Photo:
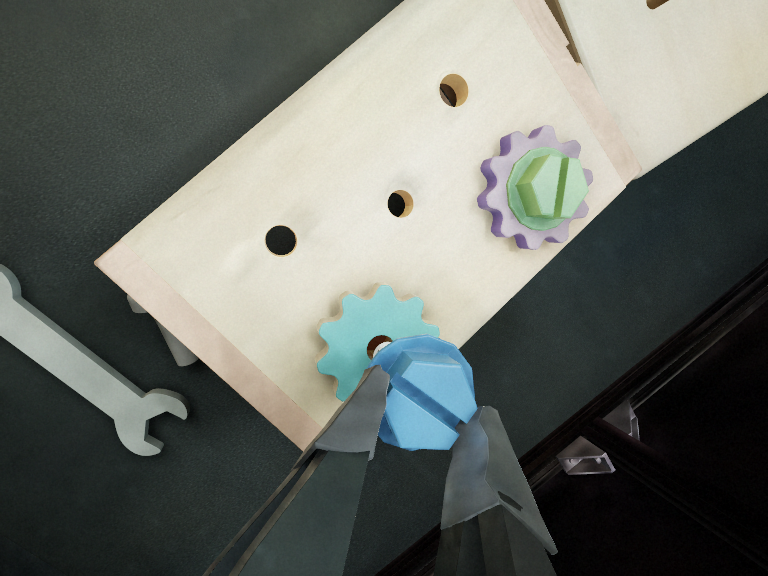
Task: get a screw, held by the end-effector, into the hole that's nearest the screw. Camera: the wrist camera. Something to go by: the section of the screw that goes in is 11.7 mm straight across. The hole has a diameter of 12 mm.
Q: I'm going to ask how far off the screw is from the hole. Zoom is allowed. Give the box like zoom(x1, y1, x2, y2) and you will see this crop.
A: zoom(330, 330, 430, 430)
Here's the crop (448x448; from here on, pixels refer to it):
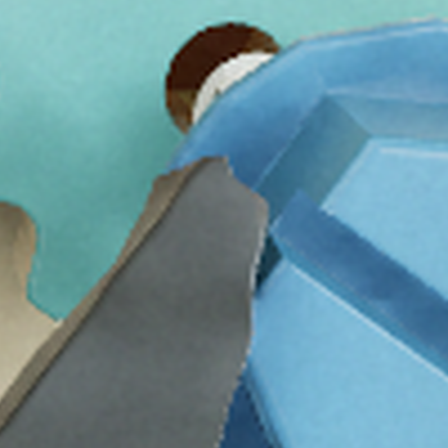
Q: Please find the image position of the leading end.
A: (251,107)
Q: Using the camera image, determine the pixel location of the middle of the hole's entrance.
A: (228,86)
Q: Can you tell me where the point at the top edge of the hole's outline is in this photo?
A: (228,23)
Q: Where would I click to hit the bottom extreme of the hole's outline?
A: (228,150)
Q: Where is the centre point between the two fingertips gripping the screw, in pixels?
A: (424,279)
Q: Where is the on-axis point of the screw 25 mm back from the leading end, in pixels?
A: (318,182)
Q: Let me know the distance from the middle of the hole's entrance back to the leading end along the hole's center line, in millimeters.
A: 3.3
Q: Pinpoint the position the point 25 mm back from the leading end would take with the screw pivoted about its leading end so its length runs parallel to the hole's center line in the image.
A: (332,201)
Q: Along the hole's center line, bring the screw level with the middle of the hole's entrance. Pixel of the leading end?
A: (242,97)
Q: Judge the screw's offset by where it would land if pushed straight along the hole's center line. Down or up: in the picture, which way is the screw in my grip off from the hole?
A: down
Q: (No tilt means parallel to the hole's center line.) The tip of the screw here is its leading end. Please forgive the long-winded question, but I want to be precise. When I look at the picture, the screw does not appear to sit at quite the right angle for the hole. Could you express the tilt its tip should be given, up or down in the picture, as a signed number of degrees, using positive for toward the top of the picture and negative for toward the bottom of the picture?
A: +4°
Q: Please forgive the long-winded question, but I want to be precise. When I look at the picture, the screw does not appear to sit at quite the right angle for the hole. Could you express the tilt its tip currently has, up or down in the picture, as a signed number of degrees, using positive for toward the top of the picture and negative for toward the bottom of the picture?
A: -4°
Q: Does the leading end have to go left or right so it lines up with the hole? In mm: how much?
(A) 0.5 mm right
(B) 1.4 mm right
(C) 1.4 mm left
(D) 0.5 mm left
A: C
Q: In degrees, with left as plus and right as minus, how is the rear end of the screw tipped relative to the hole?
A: +3°
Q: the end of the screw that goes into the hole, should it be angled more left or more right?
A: left
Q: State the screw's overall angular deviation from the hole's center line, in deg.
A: 4
